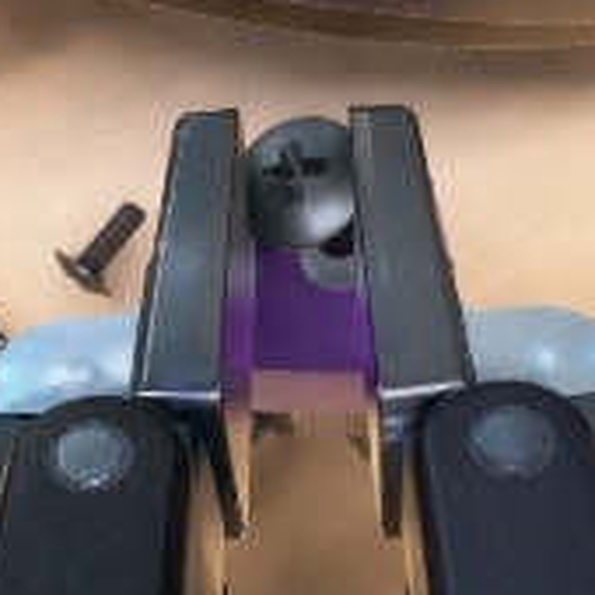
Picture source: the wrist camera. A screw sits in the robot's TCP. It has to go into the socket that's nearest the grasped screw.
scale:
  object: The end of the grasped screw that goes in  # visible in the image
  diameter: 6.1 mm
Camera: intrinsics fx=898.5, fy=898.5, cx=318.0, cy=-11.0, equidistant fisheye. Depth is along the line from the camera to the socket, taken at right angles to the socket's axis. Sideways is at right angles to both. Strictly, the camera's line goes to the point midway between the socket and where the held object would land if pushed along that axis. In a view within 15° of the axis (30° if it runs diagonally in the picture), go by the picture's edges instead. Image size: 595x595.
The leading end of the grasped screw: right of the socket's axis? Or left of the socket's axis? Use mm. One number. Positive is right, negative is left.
+1.2
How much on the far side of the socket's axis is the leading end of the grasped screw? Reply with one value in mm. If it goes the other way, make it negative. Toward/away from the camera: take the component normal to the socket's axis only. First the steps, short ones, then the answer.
Leading end at [345, 237], socket at [340, 249]
Gap along the axis ≈ 18.0 mm
Pushed straight in, it lands at [370, 287]
Its miss has a component of 47.3 px towards the camera
Scale that way ≈ 6.69 px/mm
Offset = 47.3 / 6.69 = 7.1 mm
So: -7.1
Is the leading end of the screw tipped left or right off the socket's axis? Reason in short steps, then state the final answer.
Leading end at [345, 237]
10 mm back along its center line: [318, 204]
If it were straight, that would be at [327, 202]
The difference has a component of 9.6 px left
At about 9.33 px/mm, that's 9.6 / 9.33 = 1.0 mm
Its rear end leans asin(1.0 / 10) = 6° that way, so its leading end points right
So: Right
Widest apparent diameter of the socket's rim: 78 px
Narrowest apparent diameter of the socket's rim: 70 px
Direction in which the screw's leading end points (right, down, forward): [0.31, 0.58, 0.75]
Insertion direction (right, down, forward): [0.21, 0.61, 0.76]
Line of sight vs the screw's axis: 27°
